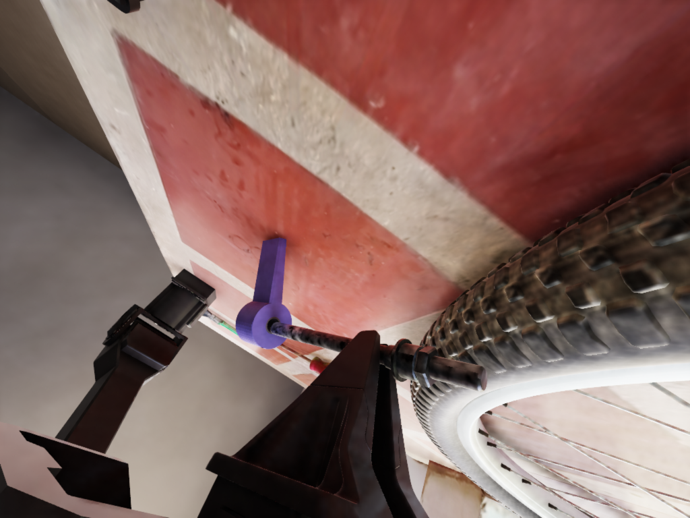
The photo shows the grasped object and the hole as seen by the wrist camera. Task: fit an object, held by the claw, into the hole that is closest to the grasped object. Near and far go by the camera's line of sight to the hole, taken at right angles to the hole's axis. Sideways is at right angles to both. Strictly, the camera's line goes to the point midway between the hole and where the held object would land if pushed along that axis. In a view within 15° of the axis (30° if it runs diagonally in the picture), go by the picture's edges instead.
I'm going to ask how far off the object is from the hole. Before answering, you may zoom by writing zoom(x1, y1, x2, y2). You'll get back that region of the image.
zoom(220, 290, 320, 390)
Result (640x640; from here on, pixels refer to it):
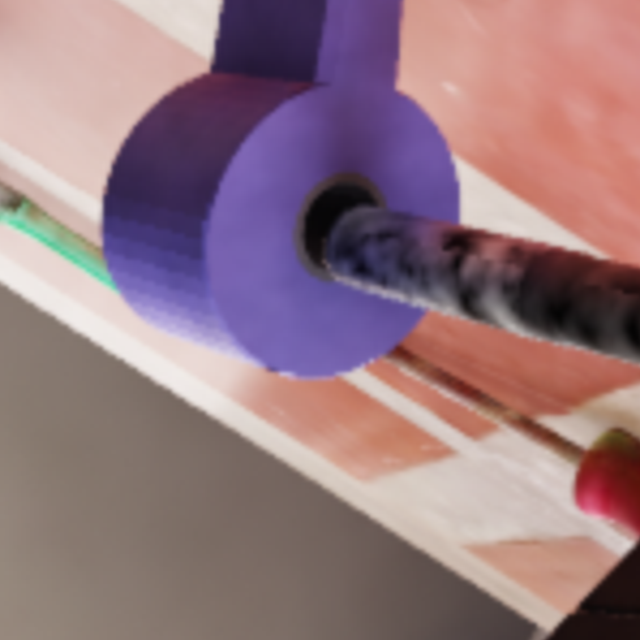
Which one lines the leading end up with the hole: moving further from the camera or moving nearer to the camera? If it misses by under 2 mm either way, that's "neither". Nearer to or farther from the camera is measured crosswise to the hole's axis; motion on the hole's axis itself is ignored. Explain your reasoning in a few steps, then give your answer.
Leading end at (354, 244), hole at (342, 227)
Gap along the axis ≈ 1.2 mm
Pushed straight in, it lands at (348, 243)
Its miss has a component of 11.1 px further from the camera
Scale that way ≈ 7.24 px/mm
Offset = 11.1 / 7.24 = 1.5 mm
Answer: neither
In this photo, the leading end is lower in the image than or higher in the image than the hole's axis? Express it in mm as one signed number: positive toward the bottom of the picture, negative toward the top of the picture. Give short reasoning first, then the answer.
Leading end at (354, 244), hole at (342, 227)
Gap along the axis ≈ 1.2 mm
Pushed straight in, it lands at (348, 243)
Its miss has a component of 14.0 px toward the bottom of the picture
Scale that way ≈ 8.97 px/mm
Offset = 14.0 / 8.97 = 1.6 mm
Answer: 1.6
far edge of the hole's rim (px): (378, 235)
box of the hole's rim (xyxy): [302, 182, 379, 272]
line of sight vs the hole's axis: 33°
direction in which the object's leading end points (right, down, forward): [-0.73, 0.05, 0.69]
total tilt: 1°
